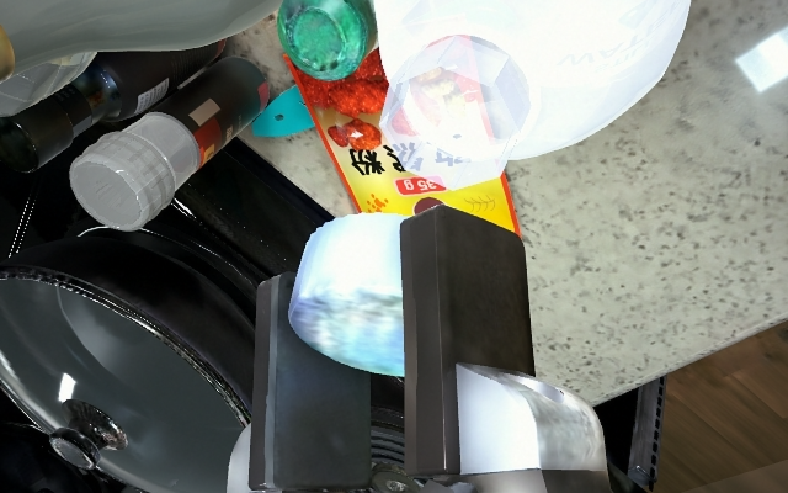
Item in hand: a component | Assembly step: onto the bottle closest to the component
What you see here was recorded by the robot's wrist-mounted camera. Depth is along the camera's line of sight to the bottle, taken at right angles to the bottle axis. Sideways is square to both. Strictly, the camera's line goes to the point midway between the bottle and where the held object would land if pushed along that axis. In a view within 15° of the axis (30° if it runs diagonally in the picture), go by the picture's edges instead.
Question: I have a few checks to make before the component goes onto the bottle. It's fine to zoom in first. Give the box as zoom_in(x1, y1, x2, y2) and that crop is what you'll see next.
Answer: zoom_in(220, 10, 670, 460)
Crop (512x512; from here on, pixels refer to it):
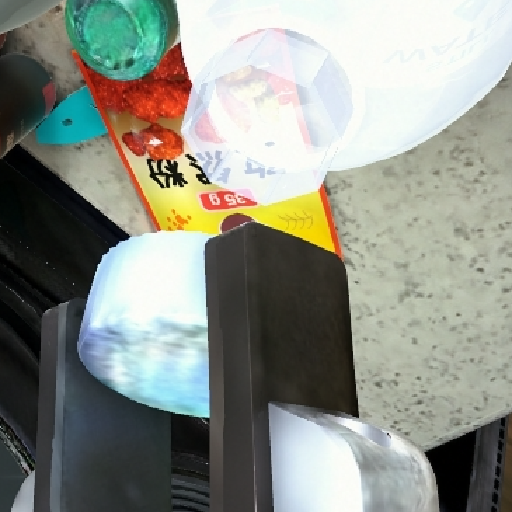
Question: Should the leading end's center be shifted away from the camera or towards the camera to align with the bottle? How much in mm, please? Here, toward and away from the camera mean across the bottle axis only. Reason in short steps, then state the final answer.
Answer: Leading end at (201,292), bottle at (257,135)
Gap along the axis ≈ 24.8 mm
Pushed straight on, it lands at (250,205)
Its miss has a component of 64.2 px away from the camera
Scale that way ≈ 4.74 px/mm
Offset = 64.2 / 4.74 = 13.5 mm
Answer: 13.5 mm towards
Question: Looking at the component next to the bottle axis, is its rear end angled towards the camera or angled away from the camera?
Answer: away
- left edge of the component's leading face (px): (99,261)
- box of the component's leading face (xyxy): [98, 229, 308, 344]
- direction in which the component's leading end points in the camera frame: [0.17, -0.82, 0.54]
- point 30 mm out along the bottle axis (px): (193,239)
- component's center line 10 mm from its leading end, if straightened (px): (177,335)
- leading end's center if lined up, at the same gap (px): (206,218)
